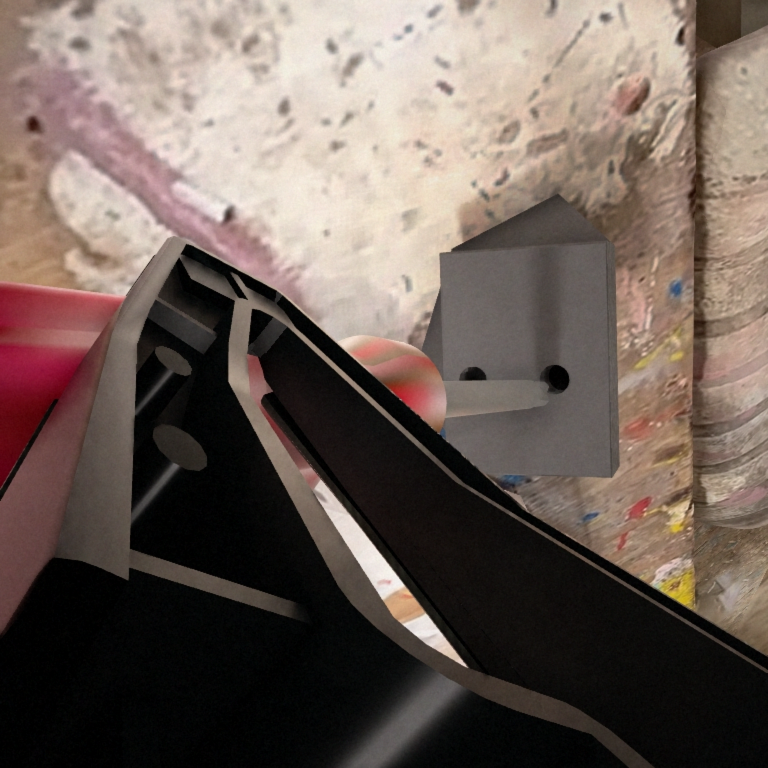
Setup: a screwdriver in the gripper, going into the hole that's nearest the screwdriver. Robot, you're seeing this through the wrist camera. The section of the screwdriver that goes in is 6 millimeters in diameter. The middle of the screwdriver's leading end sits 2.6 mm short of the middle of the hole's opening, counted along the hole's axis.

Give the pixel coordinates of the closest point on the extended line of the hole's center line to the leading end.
(552, 380)
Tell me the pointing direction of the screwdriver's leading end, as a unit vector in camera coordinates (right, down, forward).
[0.46, -0.01, 0.89]
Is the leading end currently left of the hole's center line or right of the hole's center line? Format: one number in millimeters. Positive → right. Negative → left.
-2
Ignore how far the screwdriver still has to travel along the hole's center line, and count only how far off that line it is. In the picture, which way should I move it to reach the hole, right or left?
right
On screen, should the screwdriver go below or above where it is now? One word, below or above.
above
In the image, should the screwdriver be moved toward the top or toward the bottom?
Top
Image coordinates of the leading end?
(542, 393)
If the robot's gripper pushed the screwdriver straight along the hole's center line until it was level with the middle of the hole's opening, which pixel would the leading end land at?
(545, 392)
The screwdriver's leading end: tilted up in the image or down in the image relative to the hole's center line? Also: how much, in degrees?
4° down
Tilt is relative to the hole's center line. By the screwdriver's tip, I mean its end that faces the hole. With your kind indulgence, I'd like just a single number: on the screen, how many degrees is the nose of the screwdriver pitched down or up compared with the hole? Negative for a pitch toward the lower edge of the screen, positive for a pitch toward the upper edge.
-4°
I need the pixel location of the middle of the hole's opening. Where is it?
(554, 379)
